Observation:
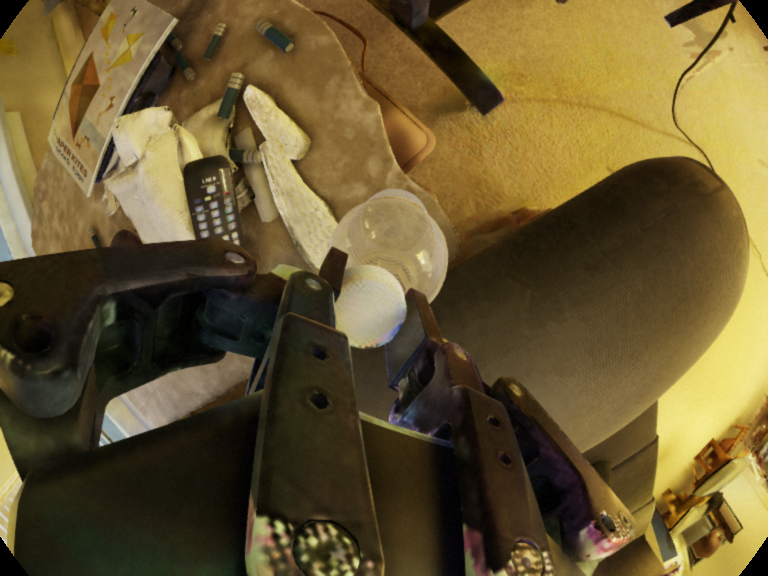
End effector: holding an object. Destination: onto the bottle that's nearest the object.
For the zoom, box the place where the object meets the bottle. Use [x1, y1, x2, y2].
[310, 220, 440, 350]
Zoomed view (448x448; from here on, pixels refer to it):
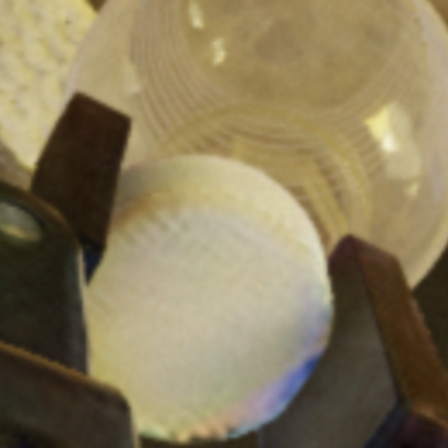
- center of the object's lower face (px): (190, 282)
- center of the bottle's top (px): (244, 252)
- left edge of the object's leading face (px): (56, 256)
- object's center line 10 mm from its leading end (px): (189, 324)
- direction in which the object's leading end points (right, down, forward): [-0.05, -0.38, 0.92]
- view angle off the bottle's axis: 22.6°
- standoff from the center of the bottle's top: 9.7 mm
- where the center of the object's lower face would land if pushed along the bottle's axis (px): (199, 248)
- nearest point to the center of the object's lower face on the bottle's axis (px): (238, 286)

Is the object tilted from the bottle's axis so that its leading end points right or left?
left

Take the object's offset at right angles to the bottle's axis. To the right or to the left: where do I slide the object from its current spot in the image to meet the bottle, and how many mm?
To the right, 5.1 mm

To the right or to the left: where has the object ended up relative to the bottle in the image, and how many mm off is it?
To the left, 5.1 mm
